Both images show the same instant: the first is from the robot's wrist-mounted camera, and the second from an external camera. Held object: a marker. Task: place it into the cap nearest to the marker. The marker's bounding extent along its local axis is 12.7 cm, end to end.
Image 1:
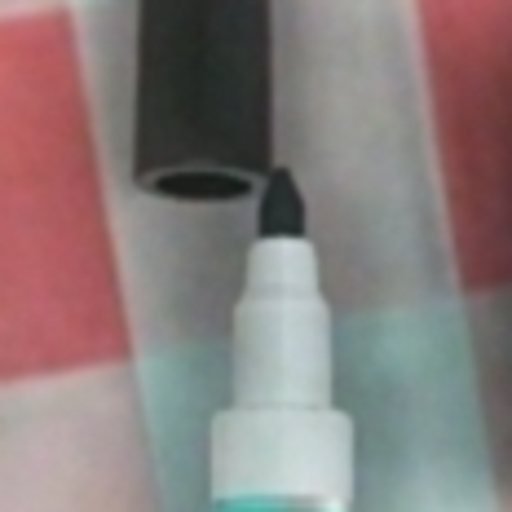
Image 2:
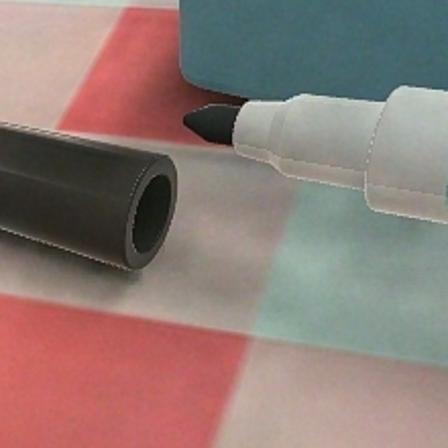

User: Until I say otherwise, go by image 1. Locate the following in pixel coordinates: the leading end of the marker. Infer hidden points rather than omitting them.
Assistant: (281, 167)

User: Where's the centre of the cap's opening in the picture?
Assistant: (203, 185)

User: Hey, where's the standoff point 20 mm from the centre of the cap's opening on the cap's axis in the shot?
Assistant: (201, 365)

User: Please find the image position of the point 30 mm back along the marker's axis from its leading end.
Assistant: (281, 451)

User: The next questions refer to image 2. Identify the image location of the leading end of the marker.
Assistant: (184, 119)

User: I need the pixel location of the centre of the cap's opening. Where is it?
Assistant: (152, 214)

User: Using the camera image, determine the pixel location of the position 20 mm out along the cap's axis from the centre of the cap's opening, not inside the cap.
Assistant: (294, 252)

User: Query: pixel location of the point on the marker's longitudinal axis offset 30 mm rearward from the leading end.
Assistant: (416, 153)

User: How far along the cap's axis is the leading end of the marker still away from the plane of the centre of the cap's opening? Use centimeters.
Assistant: 0.06 cm

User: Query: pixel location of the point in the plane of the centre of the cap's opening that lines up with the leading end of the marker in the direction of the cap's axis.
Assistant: (180, 118)

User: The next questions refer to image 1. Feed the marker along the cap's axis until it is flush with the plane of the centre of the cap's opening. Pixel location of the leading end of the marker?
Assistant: (281, 162)

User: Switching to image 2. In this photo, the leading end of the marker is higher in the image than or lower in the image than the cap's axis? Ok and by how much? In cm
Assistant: higher, 1.31 cm

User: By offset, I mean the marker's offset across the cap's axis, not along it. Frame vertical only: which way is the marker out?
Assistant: Toward the top

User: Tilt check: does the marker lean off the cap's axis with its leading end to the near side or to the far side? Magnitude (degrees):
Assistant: far side, 2 degrees

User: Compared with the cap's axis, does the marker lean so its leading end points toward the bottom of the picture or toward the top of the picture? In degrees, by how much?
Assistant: down, 3 degrees

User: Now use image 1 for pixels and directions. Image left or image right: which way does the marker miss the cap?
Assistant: Image right

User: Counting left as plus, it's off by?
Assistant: -8.5 mm
